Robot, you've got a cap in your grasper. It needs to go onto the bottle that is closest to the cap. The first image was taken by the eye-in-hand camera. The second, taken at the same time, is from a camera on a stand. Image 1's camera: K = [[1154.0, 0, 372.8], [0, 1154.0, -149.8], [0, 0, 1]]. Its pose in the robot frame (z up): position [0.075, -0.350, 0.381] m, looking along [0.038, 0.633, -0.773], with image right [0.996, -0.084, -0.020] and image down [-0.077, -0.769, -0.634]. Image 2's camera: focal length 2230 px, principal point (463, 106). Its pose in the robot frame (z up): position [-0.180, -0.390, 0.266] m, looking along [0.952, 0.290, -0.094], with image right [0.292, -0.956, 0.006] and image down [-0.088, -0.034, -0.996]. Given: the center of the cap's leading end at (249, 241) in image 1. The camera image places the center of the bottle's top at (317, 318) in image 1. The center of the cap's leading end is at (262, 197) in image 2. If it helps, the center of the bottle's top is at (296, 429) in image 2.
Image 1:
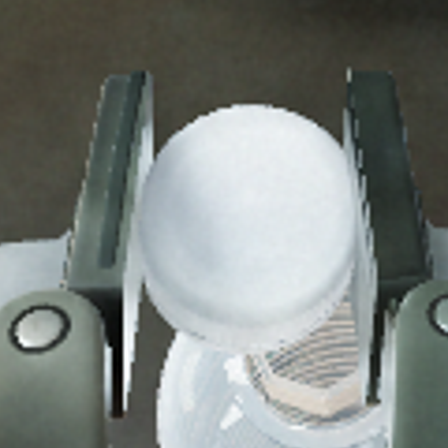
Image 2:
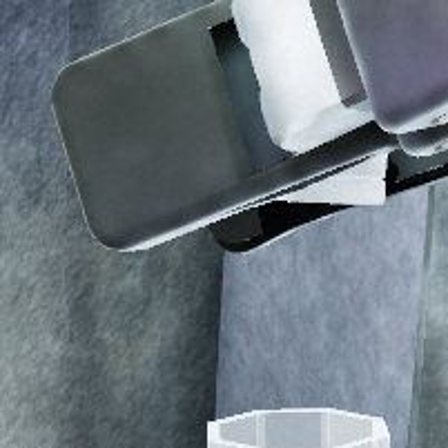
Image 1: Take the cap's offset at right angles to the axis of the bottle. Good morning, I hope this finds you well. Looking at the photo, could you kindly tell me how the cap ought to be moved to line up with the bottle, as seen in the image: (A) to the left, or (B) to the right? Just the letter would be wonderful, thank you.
B
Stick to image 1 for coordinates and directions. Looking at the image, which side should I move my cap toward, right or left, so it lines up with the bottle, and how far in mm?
Right, 7.0 mm
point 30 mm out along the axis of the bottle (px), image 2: (296, 184)
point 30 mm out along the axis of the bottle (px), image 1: (304, 245)
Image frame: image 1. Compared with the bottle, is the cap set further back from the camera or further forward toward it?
Further back
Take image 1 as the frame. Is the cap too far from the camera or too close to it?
Too far from the camera, by 2.8 mm.
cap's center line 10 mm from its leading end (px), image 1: (251, 212)
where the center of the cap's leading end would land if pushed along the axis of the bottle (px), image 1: (269, 313)
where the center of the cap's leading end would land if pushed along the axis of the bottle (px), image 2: (262, 442)
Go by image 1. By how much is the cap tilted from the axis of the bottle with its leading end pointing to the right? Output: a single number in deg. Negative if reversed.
-7
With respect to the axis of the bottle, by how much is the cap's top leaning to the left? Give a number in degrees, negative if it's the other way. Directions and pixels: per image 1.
-7
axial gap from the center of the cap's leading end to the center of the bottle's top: 29.3 mm
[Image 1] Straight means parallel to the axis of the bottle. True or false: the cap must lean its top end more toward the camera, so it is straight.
False
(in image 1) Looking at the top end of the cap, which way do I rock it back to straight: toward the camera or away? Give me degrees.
Away from the camera, 2°
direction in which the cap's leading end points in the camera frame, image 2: [-0.06, 1.00, -0.03]
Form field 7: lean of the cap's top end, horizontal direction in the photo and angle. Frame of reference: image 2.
Right, 4°
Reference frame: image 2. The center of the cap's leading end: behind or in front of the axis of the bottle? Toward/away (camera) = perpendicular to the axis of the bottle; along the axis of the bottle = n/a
in front
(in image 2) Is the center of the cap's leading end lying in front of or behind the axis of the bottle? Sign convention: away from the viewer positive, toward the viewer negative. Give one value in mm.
-6.3
